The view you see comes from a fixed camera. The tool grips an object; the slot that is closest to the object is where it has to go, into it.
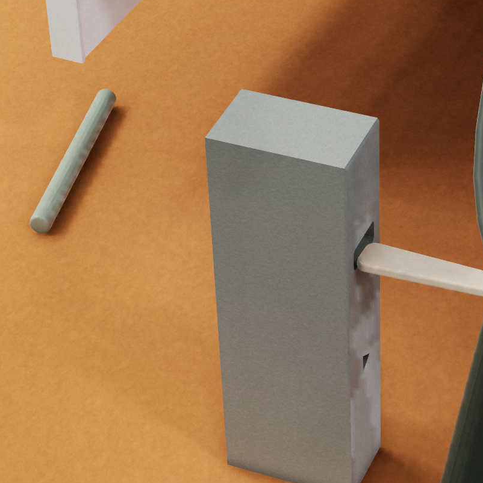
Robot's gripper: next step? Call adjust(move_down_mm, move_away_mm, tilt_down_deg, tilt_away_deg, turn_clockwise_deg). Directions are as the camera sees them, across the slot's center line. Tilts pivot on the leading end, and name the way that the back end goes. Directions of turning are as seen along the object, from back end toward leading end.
adjust(-2.8, 0.6, 0, 1, -3)
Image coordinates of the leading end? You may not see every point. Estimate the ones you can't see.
(361, 255)
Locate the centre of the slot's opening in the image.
(363, 245)
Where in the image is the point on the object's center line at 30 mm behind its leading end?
(460, 278)
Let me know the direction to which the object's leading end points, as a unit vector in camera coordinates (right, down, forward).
[-0.91, -0.22, 0.36]
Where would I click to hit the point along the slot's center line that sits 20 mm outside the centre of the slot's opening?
(429, 261)
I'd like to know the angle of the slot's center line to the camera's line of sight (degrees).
73°
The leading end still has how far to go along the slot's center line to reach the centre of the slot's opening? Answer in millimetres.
0.1 mm
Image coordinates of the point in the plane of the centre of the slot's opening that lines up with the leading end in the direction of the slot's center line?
(361, 255)
